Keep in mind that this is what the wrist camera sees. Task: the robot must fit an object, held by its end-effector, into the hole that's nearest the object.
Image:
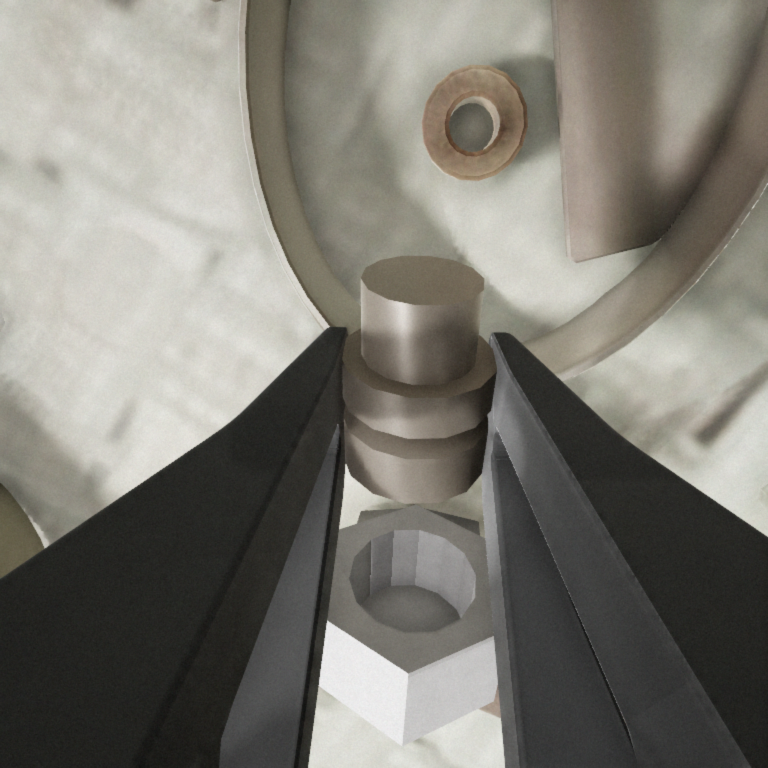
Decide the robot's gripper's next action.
Shift the object 1.5 mm right and 5.3 mm farther from the camera. Then guide it straight in.
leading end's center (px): (413, 453)
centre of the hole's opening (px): (412, 576)
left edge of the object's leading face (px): (343, 448)
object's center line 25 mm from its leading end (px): (423, 308)
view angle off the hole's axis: 40°
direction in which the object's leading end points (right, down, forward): [-0.03, 0.83, 0.55]
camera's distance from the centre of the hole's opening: 12.0 cm
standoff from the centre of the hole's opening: 34.4 mm
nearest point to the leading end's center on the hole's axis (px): (424, 434)
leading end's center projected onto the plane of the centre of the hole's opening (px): (403, 598)
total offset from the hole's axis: 5.5 mm
